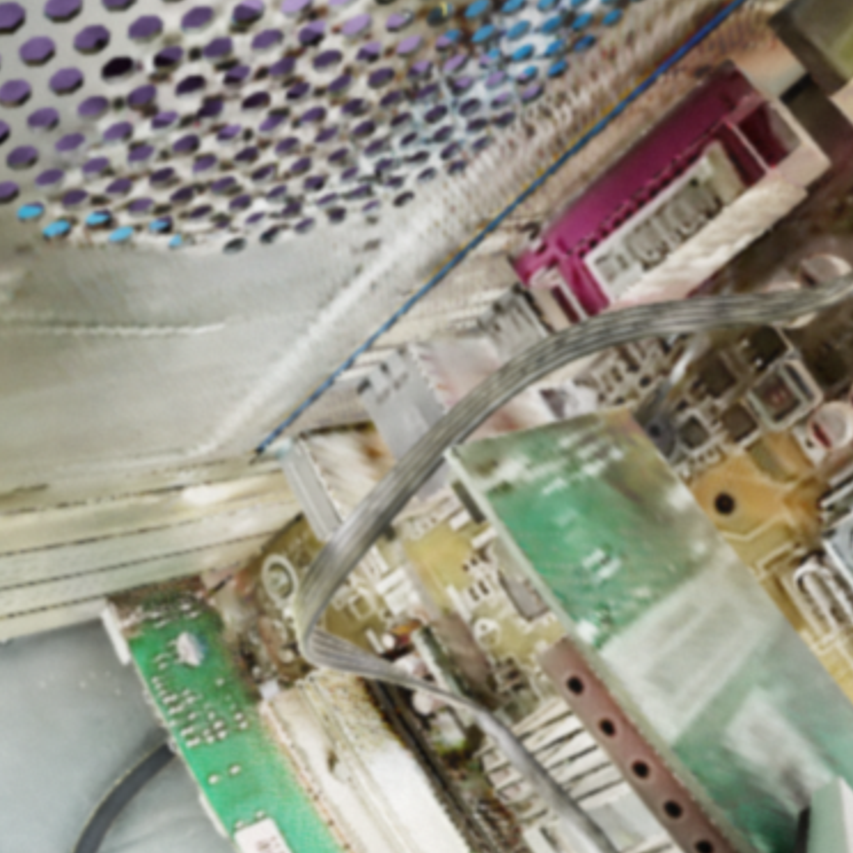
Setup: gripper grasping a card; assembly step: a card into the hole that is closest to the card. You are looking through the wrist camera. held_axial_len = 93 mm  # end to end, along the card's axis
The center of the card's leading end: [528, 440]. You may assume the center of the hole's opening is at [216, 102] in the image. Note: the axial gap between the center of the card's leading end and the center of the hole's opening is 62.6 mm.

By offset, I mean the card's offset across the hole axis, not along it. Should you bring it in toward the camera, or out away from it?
In toward the camera
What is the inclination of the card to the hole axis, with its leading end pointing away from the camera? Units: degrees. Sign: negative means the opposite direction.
1
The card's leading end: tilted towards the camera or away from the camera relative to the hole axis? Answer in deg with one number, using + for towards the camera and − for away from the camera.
-1
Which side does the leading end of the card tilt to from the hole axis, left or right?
Left
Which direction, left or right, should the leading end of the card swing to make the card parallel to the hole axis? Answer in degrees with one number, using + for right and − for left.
3
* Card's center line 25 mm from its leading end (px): [636, 589]
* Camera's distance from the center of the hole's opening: 13.4 cm
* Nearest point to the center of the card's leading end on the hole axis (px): [407, 482]
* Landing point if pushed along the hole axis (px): [335, 110]
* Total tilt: 3°
